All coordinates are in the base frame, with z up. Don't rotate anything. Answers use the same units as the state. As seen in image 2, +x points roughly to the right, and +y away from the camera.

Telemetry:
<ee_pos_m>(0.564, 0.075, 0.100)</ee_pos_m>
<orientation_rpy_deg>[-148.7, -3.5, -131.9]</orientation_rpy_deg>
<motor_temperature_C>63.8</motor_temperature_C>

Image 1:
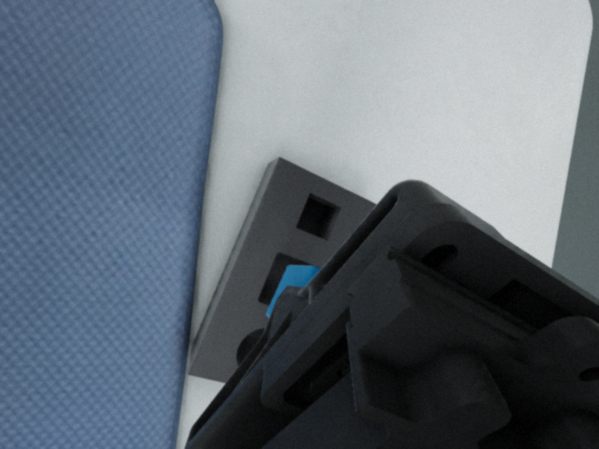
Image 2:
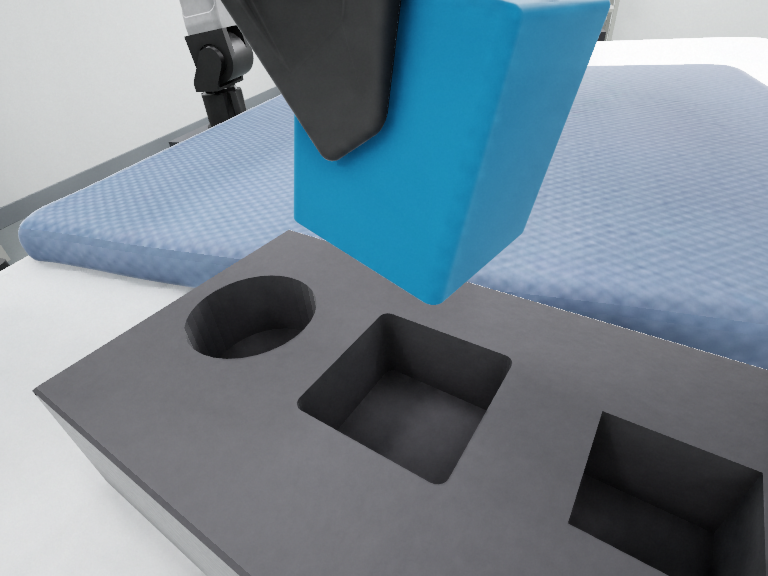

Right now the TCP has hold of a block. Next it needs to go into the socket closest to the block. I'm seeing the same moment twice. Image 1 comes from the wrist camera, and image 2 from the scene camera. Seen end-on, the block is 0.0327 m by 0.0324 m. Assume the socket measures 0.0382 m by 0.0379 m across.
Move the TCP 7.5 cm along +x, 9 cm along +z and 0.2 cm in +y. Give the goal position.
(0.639, 0.077, 0.190)
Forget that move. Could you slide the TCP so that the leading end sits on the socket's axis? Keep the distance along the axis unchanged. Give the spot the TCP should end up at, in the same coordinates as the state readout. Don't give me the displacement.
(0.561, 0.071, 0.100)
